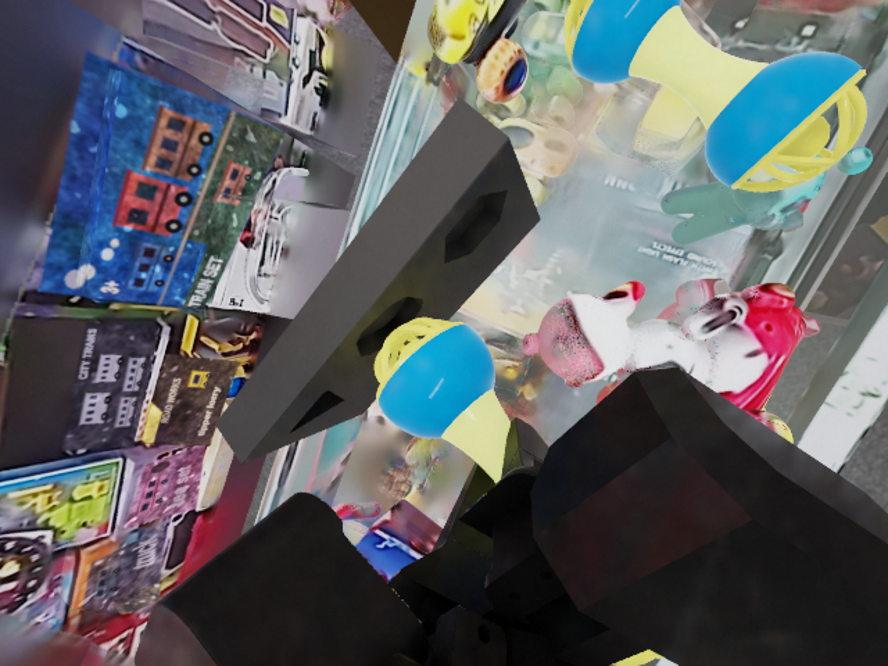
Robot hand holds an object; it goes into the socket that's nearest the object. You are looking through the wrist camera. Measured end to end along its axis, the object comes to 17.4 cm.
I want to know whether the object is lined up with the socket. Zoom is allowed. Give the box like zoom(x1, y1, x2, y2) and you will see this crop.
zoom(240, 220, 540, 520)
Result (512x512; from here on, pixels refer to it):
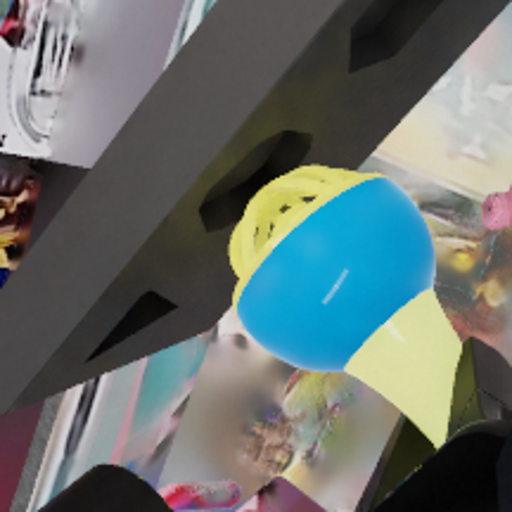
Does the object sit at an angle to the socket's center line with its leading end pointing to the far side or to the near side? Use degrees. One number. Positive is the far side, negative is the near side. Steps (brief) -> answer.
If it were straight, the object would be seen about 71° from end-on
It's seen about 66° from end-on
Its back end leans 71 - 66 = 5° to the near side, so its leading end points to the far side
Answer: 5
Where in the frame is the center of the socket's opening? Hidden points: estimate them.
x=256, y=181
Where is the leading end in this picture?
x=268, y=194
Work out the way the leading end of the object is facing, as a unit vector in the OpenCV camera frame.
[-0.65, -0.68, 0.33]
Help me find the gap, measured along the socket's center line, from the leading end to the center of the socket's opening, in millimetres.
11.6
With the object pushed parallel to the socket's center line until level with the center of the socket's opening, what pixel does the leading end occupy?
x=246, y=169
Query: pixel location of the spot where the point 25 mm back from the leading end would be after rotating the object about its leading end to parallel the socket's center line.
x=319, y=251
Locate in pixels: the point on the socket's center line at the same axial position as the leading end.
x=277, y=204
